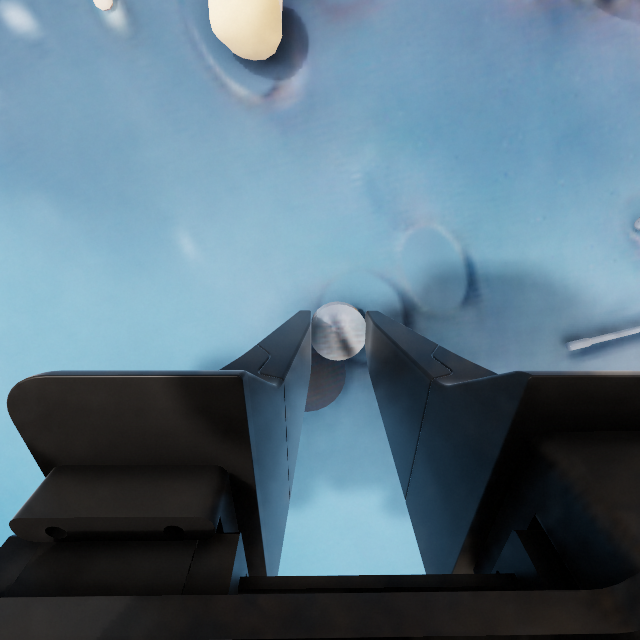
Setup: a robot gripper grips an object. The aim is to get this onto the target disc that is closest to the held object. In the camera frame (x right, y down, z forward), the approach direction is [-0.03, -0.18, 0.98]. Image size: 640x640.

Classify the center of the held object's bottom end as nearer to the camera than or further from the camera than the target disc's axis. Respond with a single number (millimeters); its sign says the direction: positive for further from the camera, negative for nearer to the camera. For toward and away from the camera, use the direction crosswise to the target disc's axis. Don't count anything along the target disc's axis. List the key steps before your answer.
Leading end at [337, 328], target disc at [306, 374]
Gap along the axis ≈ 2.1 mm
Pushed straight on, it lands at [336, 327]
Its miss has a component of 42.8 px nearer to the camera
Scale that way ≈ 2.59 px/mm
Offset = 42.8 / 2.59 = 16.5 mm
So: -16.5
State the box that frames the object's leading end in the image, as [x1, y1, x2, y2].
[309, 301, 364, 354]
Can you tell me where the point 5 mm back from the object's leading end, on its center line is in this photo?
[338, 332]
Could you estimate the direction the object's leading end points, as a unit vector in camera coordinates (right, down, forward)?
[-0.02, -0.23, 0.97]
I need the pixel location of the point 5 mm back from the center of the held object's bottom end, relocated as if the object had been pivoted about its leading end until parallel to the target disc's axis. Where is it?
[338, 331]
